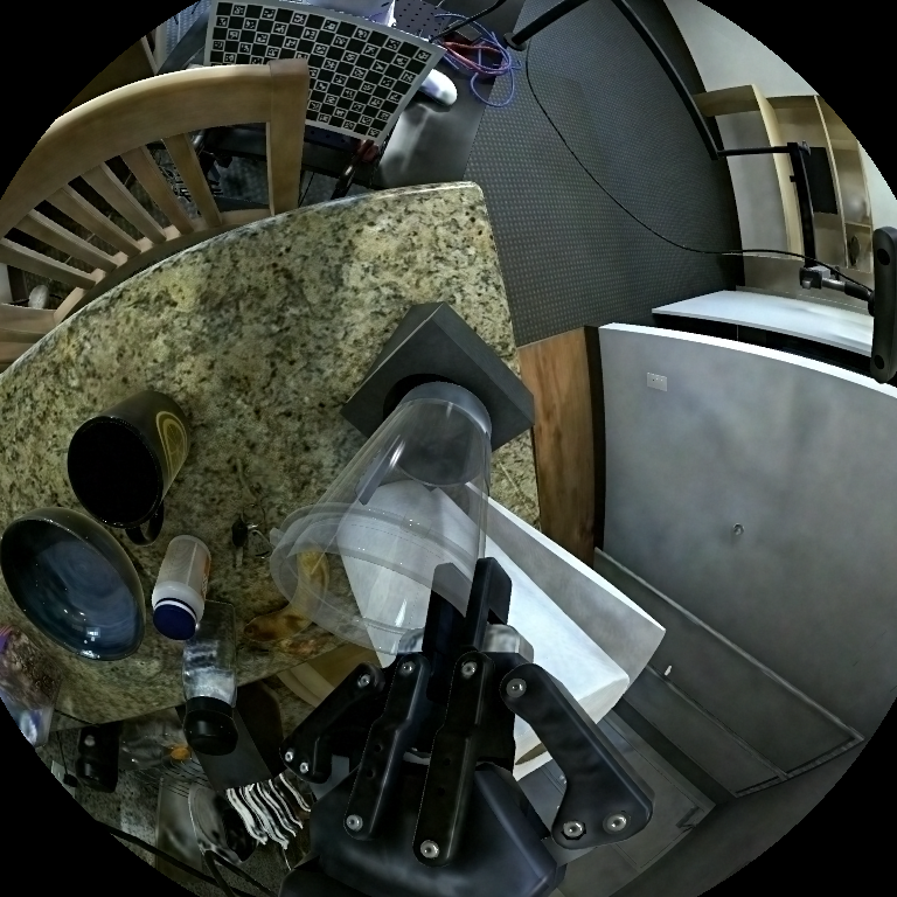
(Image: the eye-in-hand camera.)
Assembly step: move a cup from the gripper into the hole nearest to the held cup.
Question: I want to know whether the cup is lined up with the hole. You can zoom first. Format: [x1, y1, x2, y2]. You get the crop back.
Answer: [300, 290, 690, 680]
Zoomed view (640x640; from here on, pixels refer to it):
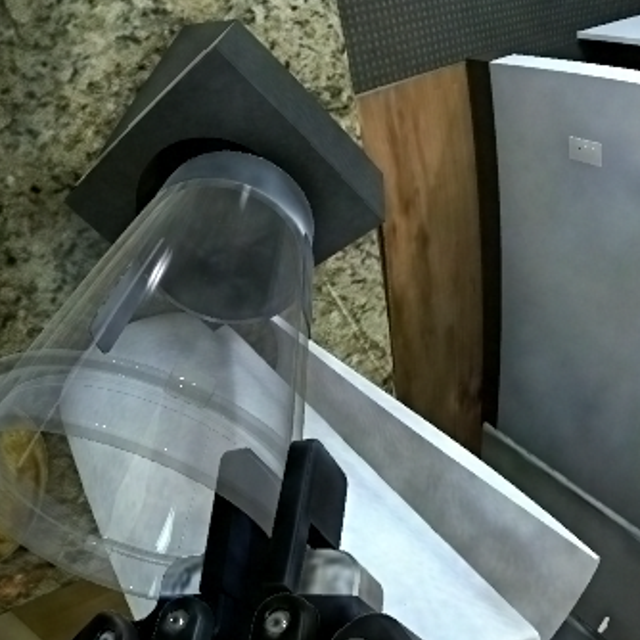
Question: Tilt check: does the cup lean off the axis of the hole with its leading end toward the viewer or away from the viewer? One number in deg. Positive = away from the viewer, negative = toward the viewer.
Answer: 0.3
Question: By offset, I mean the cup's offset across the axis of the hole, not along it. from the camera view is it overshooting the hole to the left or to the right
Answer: to the right
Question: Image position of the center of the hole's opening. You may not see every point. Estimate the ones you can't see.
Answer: (213, 211)
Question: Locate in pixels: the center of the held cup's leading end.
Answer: (235, 220)
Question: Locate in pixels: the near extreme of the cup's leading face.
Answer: (261, 156)
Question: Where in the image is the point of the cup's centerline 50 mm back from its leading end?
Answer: (209, 287)
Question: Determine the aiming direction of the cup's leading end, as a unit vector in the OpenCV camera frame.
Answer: [0.19, -0.58, 0.79]
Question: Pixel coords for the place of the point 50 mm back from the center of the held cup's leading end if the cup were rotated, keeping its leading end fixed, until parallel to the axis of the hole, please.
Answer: (211, 289)
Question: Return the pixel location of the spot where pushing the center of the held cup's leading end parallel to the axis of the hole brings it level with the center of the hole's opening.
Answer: (237, 213)
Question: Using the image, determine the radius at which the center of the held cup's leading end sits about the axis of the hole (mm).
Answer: 11.9 mm
